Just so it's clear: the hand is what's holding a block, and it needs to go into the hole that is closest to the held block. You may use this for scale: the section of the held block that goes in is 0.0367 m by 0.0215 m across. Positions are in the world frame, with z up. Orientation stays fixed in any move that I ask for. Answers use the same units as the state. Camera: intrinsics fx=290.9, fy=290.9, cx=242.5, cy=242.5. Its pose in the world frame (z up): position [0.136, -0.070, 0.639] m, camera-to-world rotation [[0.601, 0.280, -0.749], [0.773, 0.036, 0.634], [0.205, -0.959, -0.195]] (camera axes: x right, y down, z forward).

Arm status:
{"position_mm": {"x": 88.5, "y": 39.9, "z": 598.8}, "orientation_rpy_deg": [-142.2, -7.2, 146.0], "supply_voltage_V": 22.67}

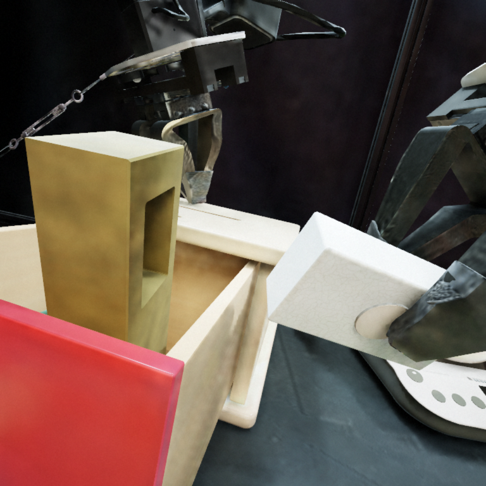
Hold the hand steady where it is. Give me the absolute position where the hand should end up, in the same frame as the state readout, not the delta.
{"x": 88.5, "y": 39.9, "z": 598.8}
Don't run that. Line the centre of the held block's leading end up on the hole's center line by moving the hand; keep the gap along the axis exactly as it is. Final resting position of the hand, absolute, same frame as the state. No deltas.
{"x": 88.5, "y": 39.9, "z": 595.1}
